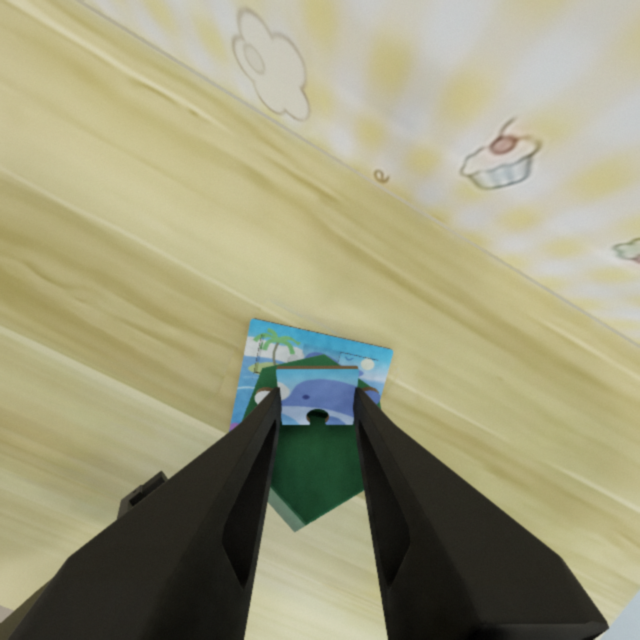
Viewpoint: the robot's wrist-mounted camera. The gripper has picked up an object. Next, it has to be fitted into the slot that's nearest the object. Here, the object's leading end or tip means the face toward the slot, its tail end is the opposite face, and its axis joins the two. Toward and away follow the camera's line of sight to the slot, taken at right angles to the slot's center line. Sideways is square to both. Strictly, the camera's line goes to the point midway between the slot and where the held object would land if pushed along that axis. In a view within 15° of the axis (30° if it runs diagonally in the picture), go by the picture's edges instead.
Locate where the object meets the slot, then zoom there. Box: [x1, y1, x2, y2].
[210, 330, 410, 530]
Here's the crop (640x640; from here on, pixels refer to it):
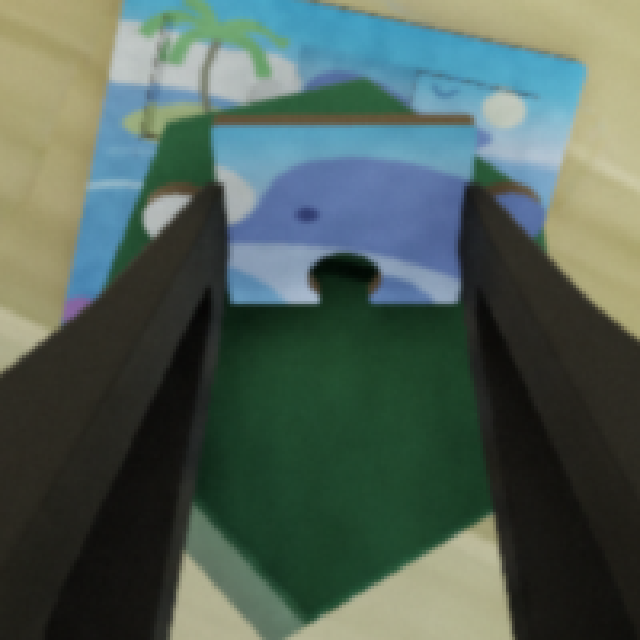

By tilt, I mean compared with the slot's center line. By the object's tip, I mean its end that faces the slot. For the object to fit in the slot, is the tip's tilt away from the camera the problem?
No

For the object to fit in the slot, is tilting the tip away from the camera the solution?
Yes

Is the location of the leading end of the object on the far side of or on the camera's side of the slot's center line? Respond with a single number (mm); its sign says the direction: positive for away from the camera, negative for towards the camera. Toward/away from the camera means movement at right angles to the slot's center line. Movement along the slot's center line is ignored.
-12

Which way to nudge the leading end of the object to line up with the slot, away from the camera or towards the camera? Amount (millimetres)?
12 mm away

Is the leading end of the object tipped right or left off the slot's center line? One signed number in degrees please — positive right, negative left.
+16.2

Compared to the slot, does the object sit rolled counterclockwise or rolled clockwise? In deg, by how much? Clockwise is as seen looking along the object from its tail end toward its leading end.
4.7 degrees counterclockwise

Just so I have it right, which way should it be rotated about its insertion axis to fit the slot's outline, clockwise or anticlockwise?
Clockwise
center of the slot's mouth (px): [345, 269]
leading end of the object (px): [344, 297]
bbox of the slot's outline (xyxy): [183, 229, 501, 308]
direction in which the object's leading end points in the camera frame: [0.00, 0.90, 0.44]
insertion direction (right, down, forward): [-0.20, 0.74, 0.64]
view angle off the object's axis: 37.4 degrees
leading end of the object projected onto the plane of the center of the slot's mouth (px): [330, 327]
